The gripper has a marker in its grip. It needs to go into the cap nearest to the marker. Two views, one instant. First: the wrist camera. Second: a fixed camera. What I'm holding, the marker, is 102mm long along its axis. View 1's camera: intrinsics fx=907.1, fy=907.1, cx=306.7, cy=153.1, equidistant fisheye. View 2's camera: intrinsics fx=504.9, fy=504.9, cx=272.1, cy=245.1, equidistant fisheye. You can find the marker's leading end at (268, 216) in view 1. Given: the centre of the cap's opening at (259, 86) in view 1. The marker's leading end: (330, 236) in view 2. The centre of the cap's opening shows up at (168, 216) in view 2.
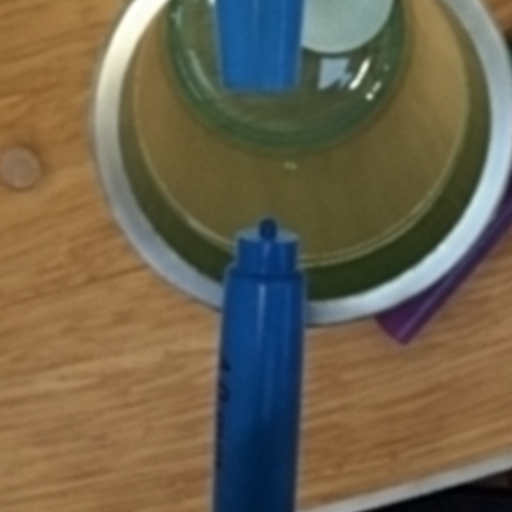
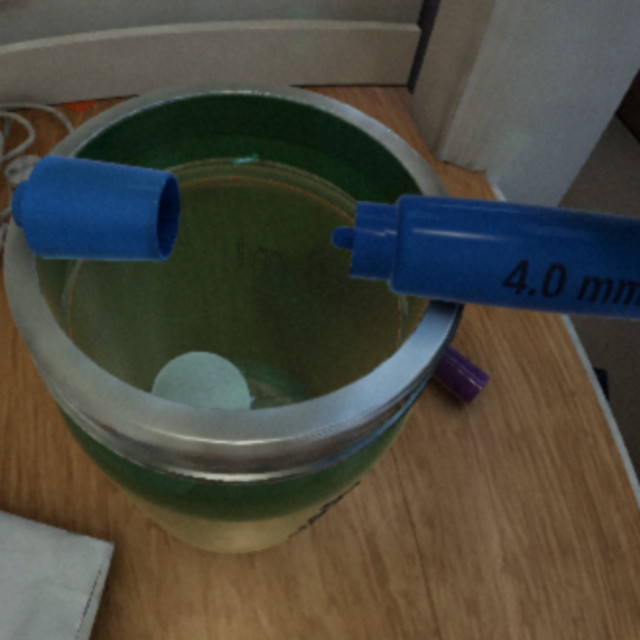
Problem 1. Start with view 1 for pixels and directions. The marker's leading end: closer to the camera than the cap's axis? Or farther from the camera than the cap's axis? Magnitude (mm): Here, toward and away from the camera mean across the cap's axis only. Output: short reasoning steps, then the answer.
View 1: leading end at (268, 216), cap at (259, 86)
View 2: leading end at (330, 236), cap at (168, 216)
Let g be the gap along the axis, d the offset away from view 1's camera, and s the offset to the right in view 1
s ≈ 1.7 mm
In view 1 it looks 25.4 mm out along the axis: 0.99 g - 0.12 d = 25.4
In view 2 it looks 0.7 mm across the axis (down is positive): 0.66 d - 0.76 s = 0.7
Solving: g = 26.0 mm, d = 3.0 mm
So: farther, 3.0 mm
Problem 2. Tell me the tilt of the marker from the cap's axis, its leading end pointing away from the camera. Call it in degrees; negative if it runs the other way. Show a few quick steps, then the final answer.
Leading end at (268, 216)
50 mm back along its center line: (256, 449)
If it were straight, that would be at (270, 442)
The difference has a component of 7.9 px closer to the camera
At about 2.31 px/mm, that's 7.9 / 2.31 = 3.4 mm
Its rear end leans asin(3.4 / 50) = 4° that way, so its leading end points farther from the camera
So: 4
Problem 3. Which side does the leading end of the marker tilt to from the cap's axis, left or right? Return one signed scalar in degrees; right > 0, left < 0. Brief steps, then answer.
Leading end at (268, 216)
50 mm back along its center line: (256, 449)
If it were straight, that would be at (270, 442)
The difference has a component of 14.5 px left
At about 4.74 px/mm, that's 14.5 / 4.74 = 3.1 mm
Its rear end leans asin(3.1 / 50) = 4° that way, so its leading end points right
So: 4
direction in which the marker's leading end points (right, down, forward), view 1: [0.06, -0.99, -0.12]
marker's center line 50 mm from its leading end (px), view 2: (611, 266)
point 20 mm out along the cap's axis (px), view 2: (293, 228)
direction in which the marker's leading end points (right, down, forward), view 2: [-0.98, -0.10, 0.15]
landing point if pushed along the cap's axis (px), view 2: (173, 221)
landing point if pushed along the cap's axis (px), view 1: (268, 84)
